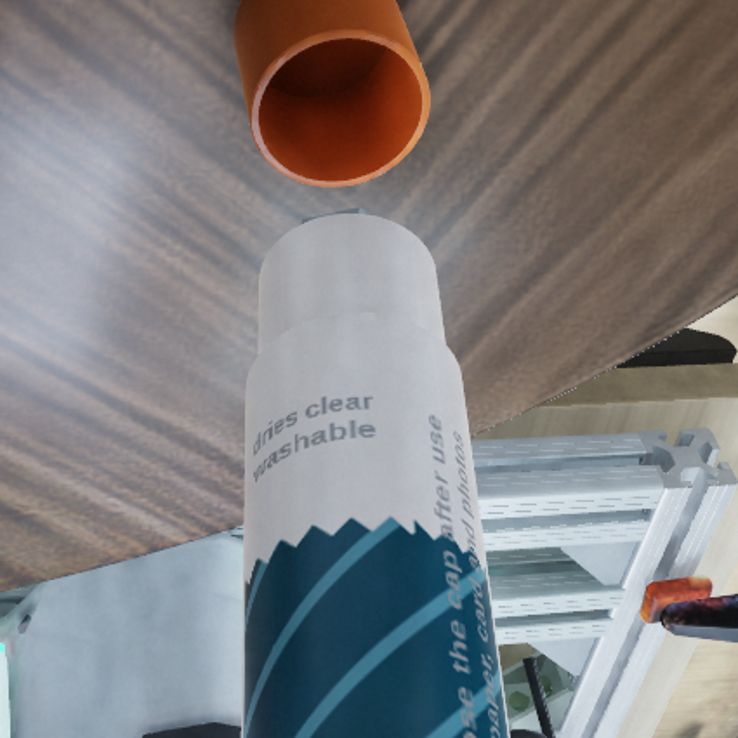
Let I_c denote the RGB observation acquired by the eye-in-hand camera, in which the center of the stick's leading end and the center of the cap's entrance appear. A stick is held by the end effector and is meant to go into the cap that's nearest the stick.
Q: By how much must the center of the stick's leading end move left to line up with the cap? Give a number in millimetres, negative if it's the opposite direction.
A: -5

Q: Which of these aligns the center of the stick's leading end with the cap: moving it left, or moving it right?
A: right

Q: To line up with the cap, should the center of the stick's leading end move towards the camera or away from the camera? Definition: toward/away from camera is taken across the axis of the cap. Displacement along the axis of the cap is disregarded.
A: towards

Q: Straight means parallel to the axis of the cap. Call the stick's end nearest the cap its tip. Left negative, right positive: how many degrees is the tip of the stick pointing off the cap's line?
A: 8°

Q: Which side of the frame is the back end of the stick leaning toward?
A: Left
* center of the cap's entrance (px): (341, 113)
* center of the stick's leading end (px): (346, 263)
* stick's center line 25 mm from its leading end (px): (354, 401)
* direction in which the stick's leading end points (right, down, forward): [-0.05, -0.76, 0.64]
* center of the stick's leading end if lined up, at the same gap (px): (375, 230)
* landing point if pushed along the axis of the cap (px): (315, 145)
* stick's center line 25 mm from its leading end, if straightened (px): (382, 397)
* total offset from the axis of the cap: 6 mm
